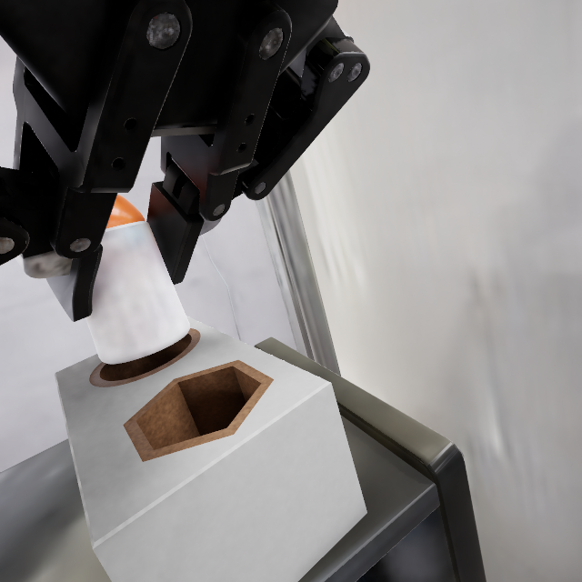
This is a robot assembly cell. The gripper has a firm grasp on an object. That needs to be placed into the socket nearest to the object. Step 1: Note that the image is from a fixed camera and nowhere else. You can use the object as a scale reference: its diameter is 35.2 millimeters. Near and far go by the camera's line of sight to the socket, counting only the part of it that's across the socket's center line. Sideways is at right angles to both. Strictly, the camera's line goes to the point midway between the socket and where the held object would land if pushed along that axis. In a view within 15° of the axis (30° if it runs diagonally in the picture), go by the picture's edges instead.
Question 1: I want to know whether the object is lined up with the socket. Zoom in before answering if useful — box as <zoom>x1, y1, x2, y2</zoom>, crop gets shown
<zoom>10, 190, 250, 430</zoom>
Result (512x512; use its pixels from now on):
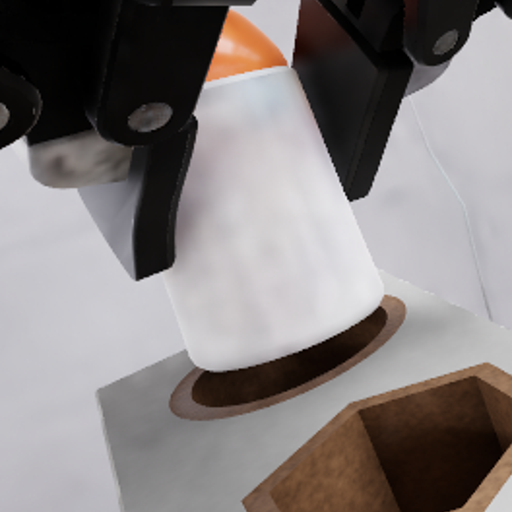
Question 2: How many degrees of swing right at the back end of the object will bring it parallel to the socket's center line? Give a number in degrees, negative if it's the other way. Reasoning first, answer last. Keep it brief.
Bottom at [295, 331]
30 mm back along its center line: [236, 178]
If it were straight, that would be at [230, 181]
The difference has a component of 7.4 px right
At about 6.1 px/mm, that's 7.4 / 6.1 = 1.2 mm
Its back end leans asin(1.2 / 30) = 2° that way, so its bottom points left
Answer: -2
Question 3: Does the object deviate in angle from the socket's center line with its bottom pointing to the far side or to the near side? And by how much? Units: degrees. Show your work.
If it were straight, the object would be seen about 72° from end-on
It's seen about 77° from end-on
Its back end leans 77 - 72 = 5° to the far side, so its bottom points to the near side
Answer: Near side, 5 degrees
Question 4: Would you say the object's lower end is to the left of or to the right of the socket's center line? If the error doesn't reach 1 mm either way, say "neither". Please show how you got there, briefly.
Bottom at [295, 331], socket at [292, 349]
Gap along the axis ≈ 3.0 mm
Pushed straight in, it lands at [301, 345]
Its miss has a component of 10.0 px right
Scale that way ≈ 5.78 px/mm
Offset = 10.0 / 5.78 = 1.7 mm
Answer: Right
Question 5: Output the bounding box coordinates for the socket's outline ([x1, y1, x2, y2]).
[191, 303, 386, 407]
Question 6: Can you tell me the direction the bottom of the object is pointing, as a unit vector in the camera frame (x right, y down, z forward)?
[0.27, 0.94, 0.21]
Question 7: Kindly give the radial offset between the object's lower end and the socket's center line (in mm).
1.8 mm
